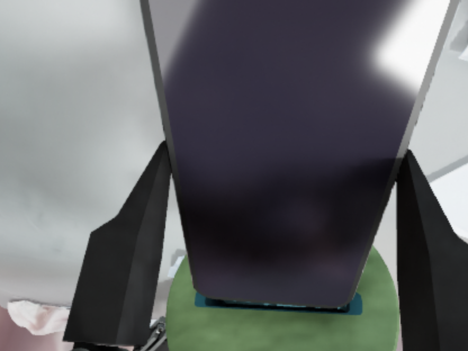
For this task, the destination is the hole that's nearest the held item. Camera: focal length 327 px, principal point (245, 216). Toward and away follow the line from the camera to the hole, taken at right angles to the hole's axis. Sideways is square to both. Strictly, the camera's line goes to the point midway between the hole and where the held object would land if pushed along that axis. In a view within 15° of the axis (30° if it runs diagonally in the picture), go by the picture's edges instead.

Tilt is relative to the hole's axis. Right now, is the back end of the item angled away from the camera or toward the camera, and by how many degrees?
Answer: Away from the camera, 12 degrees

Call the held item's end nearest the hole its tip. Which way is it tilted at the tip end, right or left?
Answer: left

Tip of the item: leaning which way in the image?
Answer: Left

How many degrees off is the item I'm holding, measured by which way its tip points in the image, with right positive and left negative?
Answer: -18°

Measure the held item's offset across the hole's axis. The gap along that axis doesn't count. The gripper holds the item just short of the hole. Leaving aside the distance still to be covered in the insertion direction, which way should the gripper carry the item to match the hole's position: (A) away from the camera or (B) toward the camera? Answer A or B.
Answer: A

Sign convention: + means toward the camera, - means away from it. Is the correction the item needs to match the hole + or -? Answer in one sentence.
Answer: The correction is -.

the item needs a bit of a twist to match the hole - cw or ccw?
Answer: cw

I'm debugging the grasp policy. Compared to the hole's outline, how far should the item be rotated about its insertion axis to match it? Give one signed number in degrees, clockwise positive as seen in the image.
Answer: 2°

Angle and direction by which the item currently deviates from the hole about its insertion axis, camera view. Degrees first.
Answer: 2° counterclockwise
